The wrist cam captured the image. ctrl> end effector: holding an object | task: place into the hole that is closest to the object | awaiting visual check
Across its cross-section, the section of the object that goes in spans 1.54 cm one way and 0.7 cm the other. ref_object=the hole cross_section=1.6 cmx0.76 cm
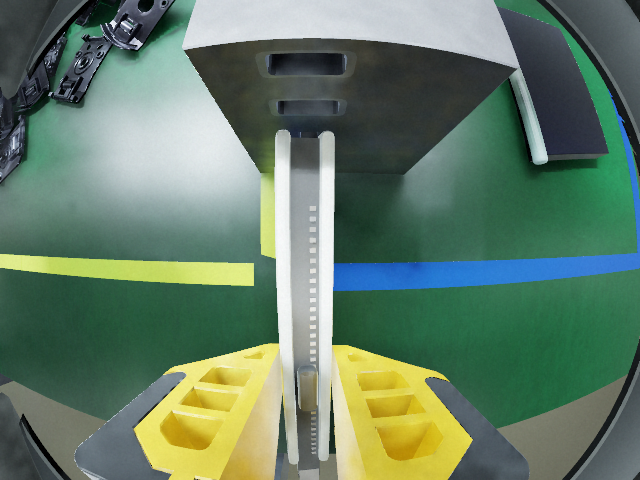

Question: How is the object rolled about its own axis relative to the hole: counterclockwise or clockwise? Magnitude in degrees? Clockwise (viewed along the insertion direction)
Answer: Clockwise, 9 deg

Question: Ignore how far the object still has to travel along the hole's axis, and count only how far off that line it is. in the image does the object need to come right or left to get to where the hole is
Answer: right

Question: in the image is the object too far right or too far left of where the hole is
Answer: too far left

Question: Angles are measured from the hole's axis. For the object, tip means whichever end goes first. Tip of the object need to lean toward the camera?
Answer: No

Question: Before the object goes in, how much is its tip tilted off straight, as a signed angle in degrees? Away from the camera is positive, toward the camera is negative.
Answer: -13°

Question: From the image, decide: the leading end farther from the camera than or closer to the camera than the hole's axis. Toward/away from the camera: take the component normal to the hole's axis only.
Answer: Farther

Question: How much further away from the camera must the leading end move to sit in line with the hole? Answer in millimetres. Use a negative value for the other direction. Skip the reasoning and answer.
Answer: -5

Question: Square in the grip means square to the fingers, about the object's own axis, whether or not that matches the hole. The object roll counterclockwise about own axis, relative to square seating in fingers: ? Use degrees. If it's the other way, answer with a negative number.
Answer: -10

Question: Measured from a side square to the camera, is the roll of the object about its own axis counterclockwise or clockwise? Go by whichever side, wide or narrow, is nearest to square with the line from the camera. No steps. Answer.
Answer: Clockwise
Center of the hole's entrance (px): (307, 107)
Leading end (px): (304, 131)
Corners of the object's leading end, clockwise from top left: (276, 128), (335, 130), (329, 134), (275, 133)
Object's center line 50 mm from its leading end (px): (304, 311)
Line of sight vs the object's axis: 79 deg
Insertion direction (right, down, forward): [0.00, -1.00, 0.06]
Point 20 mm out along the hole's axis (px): (307, 181)
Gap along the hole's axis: 5 mm
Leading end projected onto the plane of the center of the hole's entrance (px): (304, 115)
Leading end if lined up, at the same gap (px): (307, 123)
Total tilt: 13 deg
